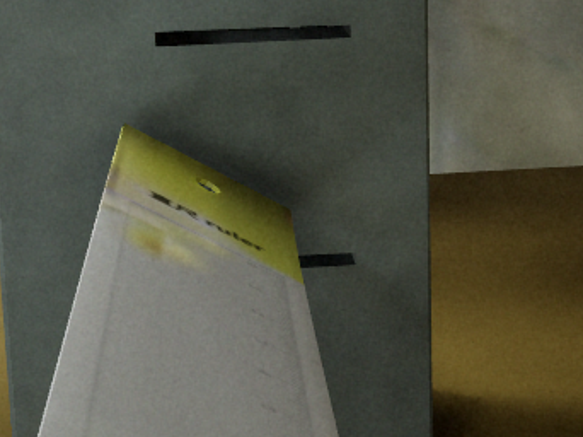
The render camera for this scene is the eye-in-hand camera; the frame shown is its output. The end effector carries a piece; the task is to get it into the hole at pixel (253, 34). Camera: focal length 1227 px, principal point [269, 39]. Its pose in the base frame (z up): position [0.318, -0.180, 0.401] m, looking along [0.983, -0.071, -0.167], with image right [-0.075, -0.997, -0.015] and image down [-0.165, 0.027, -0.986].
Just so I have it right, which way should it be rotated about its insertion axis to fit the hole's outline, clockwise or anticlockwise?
Anticlockwise
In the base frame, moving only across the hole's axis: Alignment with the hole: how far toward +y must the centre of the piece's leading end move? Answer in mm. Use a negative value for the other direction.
-9.7
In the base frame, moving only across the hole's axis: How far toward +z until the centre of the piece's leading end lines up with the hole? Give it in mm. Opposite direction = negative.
26.2
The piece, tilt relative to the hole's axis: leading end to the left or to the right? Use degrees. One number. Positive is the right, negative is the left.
0
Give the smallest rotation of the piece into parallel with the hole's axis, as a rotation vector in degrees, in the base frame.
[0, 0, 0]
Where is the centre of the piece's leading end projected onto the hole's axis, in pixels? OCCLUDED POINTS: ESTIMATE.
[253, 37]
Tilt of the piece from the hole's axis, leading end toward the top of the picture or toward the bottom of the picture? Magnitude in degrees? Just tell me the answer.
0 degrees
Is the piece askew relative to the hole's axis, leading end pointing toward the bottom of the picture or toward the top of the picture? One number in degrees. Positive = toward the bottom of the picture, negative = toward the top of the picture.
0
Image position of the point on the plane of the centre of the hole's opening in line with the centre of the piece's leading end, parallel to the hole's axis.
[207, 165]
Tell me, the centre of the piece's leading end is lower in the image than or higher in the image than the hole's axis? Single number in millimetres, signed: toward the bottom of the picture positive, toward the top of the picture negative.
26.3
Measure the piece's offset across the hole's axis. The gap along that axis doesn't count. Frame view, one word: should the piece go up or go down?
up
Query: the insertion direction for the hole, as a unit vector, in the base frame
[1.00, -0.01, 0.00]
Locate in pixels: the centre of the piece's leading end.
[207, 169]
